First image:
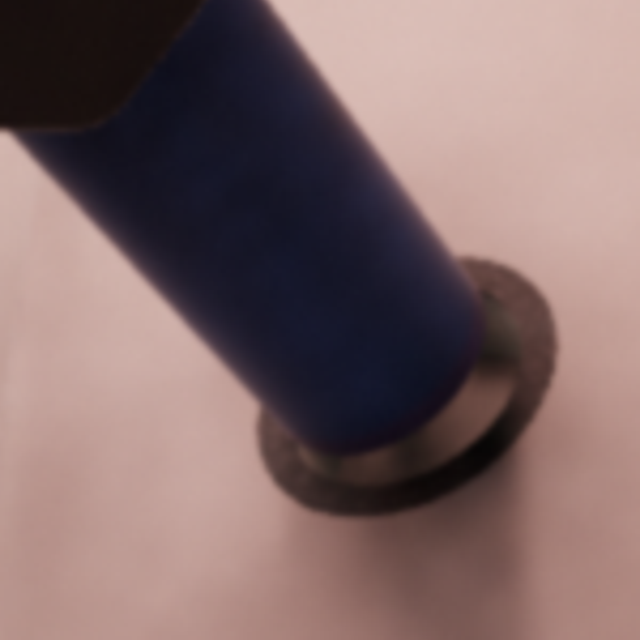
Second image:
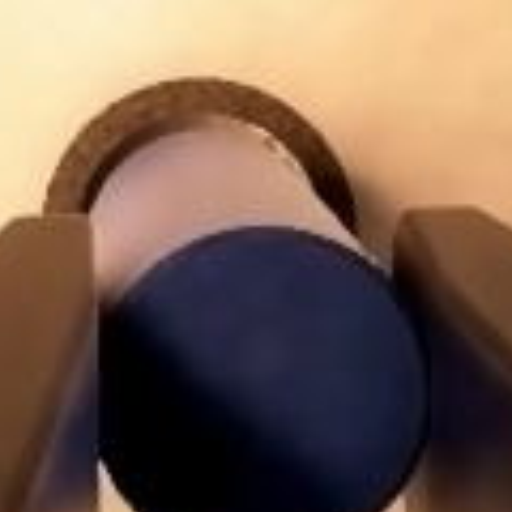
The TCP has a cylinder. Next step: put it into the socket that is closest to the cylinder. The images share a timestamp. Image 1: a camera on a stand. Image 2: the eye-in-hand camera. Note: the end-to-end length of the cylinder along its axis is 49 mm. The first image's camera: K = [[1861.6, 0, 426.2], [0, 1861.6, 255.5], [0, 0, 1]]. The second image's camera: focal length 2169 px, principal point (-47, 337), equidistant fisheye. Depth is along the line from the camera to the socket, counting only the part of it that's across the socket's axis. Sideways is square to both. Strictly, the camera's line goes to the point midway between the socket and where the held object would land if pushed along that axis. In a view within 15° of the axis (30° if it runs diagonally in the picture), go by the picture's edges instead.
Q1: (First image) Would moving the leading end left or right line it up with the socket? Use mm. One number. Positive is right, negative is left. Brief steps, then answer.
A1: Leading end at (380, 357), socket at (403, 380)
Gap along the axis ≈ 3.0 mm
Pushed straight in, it lands at (398, 385)
Its miss has a component of 6.7 px left
Scale that way ≈ 14.82 px/mm
Offset = 6.7 / 14.82 = 0.5 mm
=> +0.5
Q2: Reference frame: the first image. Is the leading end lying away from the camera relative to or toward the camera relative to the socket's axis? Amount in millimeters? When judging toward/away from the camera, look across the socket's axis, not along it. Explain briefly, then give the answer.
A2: Leading end at (380, 357), socket at (403, 380)
Gap along the axis ≈ 3.0 mm
Pushed straight in, it lands at (398, 385)
Its miss has a component of 1.3 px toward the camera
Scale that way ≈ 10.21 px/mm
Offset = 1.3 / 10.21 = 0.1 mm
=> toward, 0.1 mm
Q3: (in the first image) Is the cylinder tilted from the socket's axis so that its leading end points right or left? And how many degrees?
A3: right, 4 degrees
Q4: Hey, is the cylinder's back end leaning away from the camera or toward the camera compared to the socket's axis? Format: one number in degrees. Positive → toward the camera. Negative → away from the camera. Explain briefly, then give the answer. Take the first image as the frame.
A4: Leading end at (380, 357)
20 mm back along its center line: (224, 167)
If it were straight, that would be at (244, 150)
The difference has a component of 2.9 px toward the camera
At about 9.71 px/mm, that's 2.9 / 9.71 = 0.3 mm
Its back end leans asin(0.3 / 20) = 1° that way, so its leading end points away from the camera
=> +1
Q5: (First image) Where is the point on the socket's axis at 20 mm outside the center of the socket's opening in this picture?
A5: (272, 179)
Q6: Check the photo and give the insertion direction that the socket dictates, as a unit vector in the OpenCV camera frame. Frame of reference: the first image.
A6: [0.39, 0.65, 0.65]
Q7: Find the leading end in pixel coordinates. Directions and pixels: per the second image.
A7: (203, 246)
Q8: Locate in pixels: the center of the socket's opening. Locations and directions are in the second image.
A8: (199, 236)
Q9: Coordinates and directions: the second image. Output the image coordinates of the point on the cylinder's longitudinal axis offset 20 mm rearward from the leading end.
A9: (223, 294)
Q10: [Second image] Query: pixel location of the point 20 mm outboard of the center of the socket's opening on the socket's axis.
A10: (211, 257)
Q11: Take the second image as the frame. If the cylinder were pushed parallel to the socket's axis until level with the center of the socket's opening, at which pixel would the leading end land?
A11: (201, 243)
